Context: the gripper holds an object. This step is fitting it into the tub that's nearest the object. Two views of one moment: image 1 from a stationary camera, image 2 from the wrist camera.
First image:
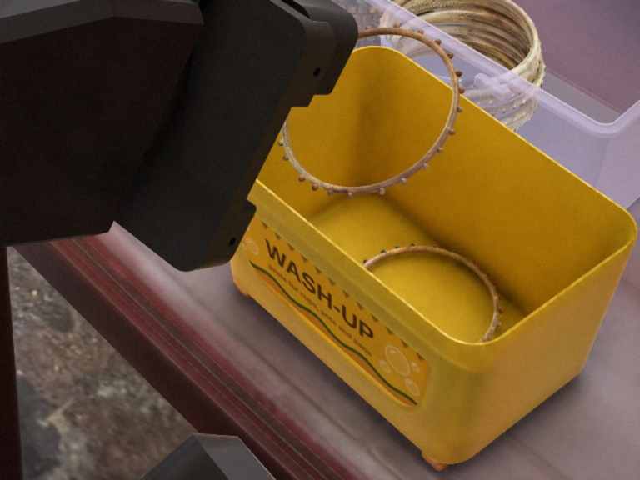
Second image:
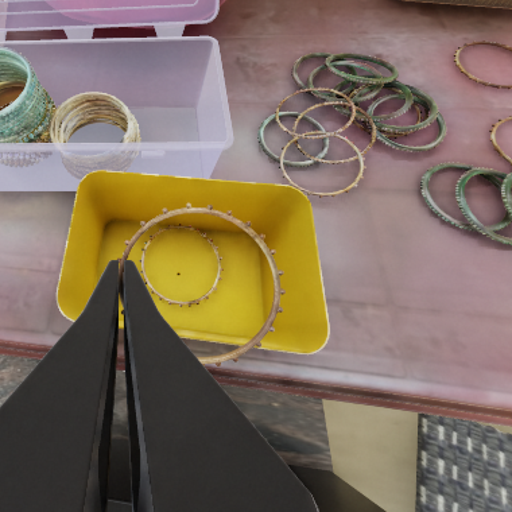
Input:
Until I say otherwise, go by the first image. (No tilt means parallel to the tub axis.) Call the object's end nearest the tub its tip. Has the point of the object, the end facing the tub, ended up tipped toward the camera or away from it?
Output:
Away from it

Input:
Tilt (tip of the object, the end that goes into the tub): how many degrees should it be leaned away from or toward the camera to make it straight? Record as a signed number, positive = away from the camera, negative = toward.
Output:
-20°

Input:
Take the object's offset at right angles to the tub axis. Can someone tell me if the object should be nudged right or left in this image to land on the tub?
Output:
It should be nudged right.

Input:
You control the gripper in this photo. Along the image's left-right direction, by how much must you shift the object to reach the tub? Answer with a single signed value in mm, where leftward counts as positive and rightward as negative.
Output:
-17 mm

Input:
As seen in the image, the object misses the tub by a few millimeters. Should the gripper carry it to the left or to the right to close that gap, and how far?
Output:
To the right, 17 mm

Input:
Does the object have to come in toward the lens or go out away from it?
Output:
out

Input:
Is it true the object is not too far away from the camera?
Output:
Yes

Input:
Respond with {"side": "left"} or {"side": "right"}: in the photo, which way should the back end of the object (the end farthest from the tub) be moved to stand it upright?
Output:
{"side": "right"}

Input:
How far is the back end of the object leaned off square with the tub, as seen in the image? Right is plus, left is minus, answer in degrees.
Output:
-22°

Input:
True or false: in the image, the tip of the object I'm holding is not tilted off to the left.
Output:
True
